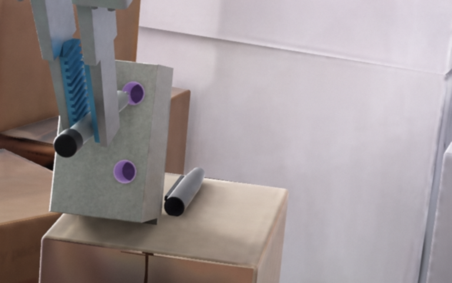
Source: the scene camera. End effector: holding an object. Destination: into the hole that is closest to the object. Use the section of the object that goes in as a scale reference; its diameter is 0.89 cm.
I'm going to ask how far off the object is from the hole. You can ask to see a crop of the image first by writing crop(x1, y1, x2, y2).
crop(60, 50, 160, 150)
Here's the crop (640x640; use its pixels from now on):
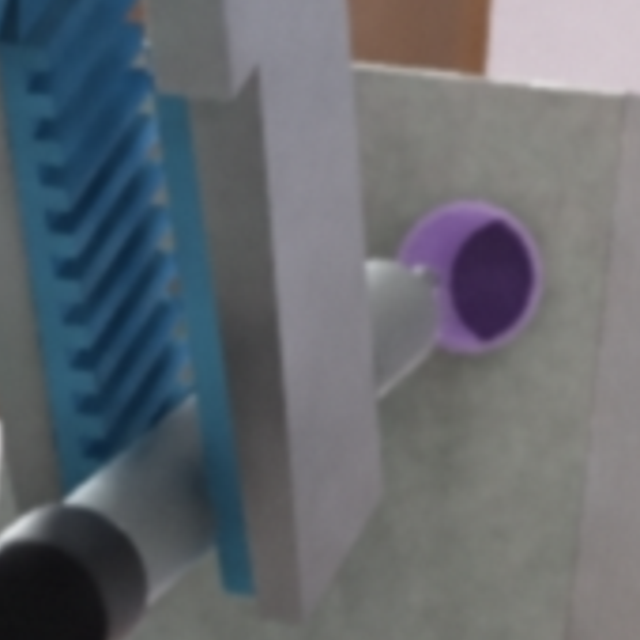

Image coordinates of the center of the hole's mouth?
(468, 277)

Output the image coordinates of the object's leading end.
(429, 277)

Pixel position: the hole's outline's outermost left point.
(402, 277)

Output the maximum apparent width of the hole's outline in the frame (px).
136 px

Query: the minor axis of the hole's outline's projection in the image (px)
130 px

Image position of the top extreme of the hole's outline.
(468, 209)

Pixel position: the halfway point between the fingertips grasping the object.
(207, 530)

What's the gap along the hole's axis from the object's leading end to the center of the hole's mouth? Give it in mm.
Unclear from nearly end-on: roughly 0 to 47 mm. A side view would help.

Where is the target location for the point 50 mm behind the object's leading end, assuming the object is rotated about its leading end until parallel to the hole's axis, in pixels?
(278, 257)

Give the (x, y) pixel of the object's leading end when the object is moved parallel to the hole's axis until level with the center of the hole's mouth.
(430, 277)

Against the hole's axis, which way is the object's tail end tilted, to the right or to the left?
Left

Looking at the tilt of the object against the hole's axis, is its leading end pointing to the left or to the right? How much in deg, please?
Right, 9.0°

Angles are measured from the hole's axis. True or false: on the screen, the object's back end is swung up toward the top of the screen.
False

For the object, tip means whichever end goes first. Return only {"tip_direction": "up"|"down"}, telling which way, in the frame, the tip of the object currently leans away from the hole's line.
{"tip_direction": "up"}

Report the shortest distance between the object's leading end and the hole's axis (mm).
3 mm
